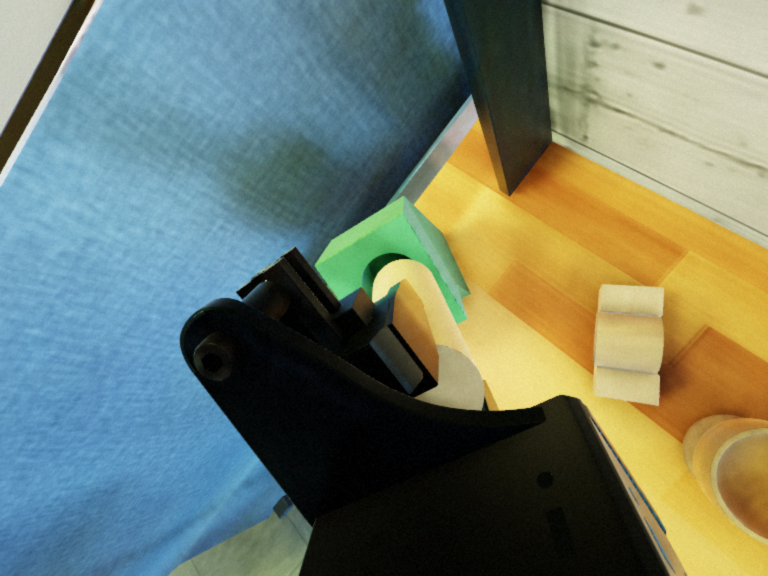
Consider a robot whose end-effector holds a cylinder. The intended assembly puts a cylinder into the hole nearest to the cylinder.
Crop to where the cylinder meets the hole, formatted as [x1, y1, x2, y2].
[380, 200, 560, 380]
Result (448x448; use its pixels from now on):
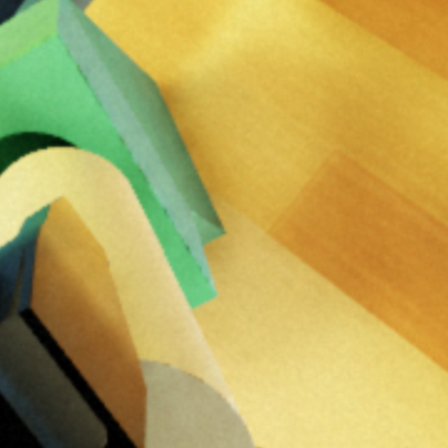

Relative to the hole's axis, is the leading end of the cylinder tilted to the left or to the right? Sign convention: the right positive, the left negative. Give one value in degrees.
-4

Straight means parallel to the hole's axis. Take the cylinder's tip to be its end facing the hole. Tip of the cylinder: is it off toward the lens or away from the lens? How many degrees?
Away from the lens, 5°

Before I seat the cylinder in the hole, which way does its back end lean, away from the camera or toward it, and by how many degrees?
Toward the camera, by 5 degrees.

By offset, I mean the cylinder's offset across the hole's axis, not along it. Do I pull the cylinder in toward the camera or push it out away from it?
Push it out away from the camera, 1.2 mm.

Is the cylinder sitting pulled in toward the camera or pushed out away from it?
Pulled in toward the camera, 1.2 mm.

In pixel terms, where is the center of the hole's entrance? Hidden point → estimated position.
(31, 205)

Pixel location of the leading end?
(61, 224)

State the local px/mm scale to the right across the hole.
5.1

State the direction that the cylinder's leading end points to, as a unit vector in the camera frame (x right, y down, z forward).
[-0.01, -0.29, 0.96]

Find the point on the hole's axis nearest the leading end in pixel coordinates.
(29, 228)
